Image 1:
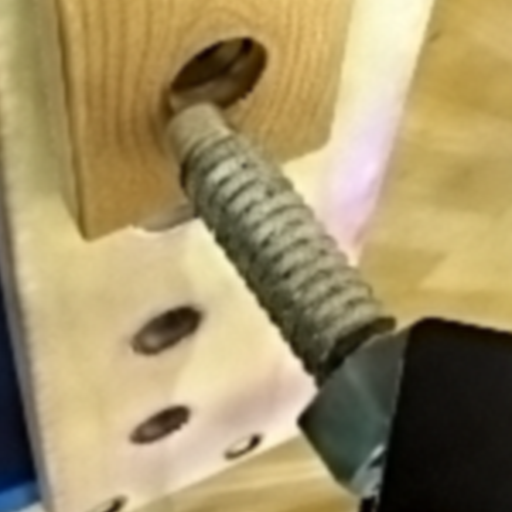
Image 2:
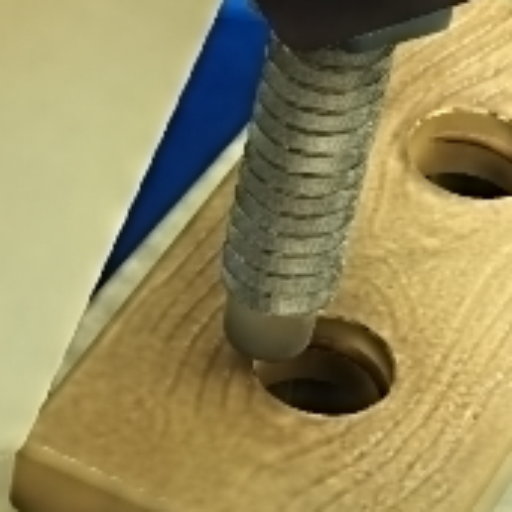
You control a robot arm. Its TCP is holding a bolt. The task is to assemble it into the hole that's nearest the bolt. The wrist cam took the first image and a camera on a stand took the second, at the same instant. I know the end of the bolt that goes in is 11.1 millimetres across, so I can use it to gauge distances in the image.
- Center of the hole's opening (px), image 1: (218, 79)
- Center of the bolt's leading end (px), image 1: (190, 123)
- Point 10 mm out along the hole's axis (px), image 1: (256, 135)
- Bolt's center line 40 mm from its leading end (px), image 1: (366, 368)
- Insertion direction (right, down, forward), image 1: [-0.51, -0.72, 0.48]
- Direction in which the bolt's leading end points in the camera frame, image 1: [-0.53, -0.68, 0.50]
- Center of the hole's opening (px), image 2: (323, 363)
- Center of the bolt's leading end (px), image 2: (265, 335)
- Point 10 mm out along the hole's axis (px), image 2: (338, 286)
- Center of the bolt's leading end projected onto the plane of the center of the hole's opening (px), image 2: (261, 357)
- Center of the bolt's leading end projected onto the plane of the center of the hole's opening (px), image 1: (180, 107)
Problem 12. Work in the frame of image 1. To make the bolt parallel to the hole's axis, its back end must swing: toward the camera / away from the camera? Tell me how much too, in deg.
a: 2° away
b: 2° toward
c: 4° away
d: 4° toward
a
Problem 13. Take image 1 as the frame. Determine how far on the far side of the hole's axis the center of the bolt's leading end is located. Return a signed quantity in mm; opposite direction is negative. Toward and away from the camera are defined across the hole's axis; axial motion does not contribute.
0.5
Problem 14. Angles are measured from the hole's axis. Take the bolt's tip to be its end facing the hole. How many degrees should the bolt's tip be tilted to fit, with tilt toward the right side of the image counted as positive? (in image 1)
2°
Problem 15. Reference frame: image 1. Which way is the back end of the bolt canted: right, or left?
It's canted right.
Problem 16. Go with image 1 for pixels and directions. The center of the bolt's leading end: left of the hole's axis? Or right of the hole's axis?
Left
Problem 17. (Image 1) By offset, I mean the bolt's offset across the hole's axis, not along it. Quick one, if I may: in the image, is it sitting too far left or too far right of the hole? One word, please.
left
